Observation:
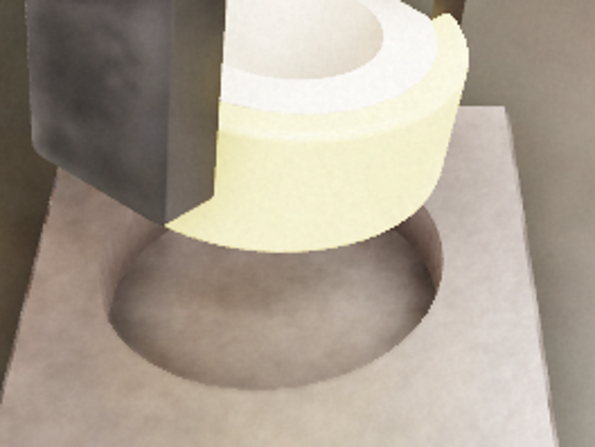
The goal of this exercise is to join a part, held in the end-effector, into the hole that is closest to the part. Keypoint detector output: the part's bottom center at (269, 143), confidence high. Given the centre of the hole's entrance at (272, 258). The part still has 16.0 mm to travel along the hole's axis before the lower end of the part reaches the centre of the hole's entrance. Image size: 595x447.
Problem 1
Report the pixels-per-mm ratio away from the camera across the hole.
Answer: 5.6
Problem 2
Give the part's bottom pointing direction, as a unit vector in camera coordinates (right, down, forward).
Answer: [-0.13, 0.71, 0.69]
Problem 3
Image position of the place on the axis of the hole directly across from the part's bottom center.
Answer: (268, 166)
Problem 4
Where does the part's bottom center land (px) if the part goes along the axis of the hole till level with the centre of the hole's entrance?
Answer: (272, 234)
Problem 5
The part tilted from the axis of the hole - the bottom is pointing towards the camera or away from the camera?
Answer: towards
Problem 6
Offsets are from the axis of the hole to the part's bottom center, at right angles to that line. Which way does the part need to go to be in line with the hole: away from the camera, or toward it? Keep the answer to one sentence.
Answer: It needs to go toward the camera.
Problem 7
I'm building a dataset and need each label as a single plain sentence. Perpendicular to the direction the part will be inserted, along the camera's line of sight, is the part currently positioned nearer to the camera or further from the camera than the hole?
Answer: It is positioned further from the camera.
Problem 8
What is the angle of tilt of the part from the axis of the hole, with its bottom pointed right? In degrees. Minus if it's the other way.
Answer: -8.0
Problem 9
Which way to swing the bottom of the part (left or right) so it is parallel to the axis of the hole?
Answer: right
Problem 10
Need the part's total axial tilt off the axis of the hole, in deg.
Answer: 8.5 degrees
